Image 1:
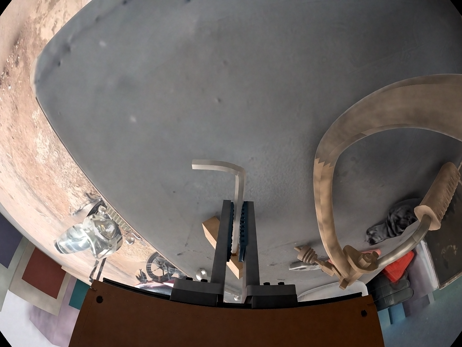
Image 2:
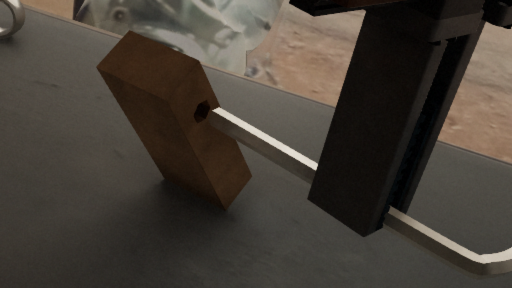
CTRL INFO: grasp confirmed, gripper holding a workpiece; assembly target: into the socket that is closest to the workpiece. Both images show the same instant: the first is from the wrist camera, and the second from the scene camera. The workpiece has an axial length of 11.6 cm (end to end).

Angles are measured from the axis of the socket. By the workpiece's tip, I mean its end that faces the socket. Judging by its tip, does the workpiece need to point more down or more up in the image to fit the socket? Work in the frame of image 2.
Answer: down

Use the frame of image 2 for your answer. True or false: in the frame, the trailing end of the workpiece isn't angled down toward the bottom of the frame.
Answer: False

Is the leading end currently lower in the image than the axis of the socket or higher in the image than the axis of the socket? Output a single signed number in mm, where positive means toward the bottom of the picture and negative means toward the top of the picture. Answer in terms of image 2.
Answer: -0.5

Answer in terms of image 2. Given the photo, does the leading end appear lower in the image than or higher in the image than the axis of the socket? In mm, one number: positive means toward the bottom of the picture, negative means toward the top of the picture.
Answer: -0.5

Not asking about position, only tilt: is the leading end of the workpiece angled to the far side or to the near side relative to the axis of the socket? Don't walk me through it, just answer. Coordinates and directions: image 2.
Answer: far side

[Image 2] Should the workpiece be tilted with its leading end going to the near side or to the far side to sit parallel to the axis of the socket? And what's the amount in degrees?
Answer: near side, 2 degrees
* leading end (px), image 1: [233, 250]
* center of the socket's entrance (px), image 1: [234, 252]
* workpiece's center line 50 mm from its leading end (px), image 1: [236, 223]
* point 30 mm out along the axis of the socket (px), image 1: [233, 240]
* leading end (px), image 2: [215, 116]
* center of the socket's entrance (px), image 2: [202, 111]
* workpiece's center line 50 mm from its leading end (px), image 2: [322, 179]
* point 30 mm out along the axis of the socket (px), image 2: [267, 142]
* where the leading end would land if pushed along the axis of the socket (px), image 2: [203, 110]
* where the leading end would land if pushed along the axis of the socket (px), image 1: [233, 252]
